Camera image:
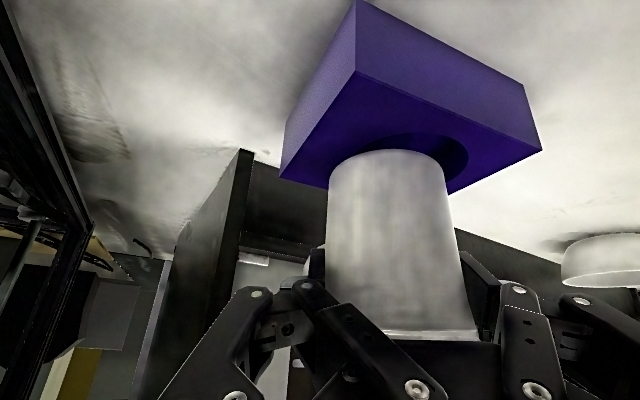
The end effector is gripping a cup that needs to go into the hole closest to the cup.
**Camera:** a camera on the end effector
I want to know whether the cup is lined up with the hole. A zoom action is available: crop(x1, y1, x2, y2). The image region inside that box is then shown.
crop(230, 30, 600, 400)
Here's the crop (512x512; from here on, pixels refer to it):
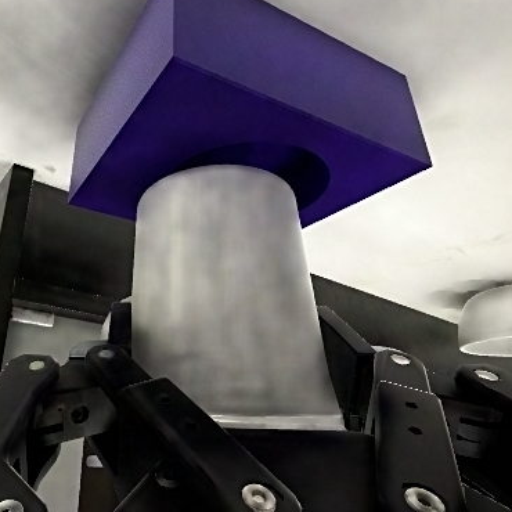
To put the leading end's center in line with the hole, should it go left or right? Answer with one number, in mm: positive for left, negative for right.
-12
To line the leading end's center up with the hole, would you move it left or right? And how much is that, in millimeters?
Right, 12 mm
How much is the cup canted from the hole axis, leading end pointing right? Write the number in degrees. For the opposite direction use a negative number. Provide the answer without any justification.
-1
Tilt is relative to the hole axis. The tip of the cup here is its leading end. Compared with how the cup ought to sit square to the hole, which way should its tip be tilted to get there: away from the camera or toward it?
Away from the camera
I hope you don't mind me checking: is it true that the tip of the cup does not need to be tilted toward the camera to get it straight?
Yes
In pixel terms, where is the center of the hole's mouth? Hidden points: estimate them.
(242, 190)
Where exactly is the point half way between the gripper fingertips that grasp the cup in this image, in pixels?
(214, 320)
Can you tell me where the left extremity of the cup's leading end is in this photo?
(142, 206)
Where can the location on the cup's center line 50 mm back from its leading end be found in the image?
(220, 320)
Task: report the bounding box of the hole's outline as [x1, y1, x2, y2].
[163, 141, 330, 225]
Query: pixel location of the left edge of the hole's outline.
(163, 197)
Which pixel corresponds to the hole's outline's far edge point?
(242, 225)
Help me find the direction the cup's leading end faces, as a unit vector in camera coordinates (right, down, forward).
[0.03, -0.92, 0.38]
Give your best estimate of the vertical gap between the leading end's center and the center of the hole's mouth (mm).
4 mm
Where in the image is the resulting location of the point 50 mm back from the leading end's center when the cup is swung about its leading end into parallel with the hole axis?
(217, 319)
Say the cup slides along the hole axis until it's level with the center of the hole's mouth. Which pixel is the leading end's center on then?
(212, 193)
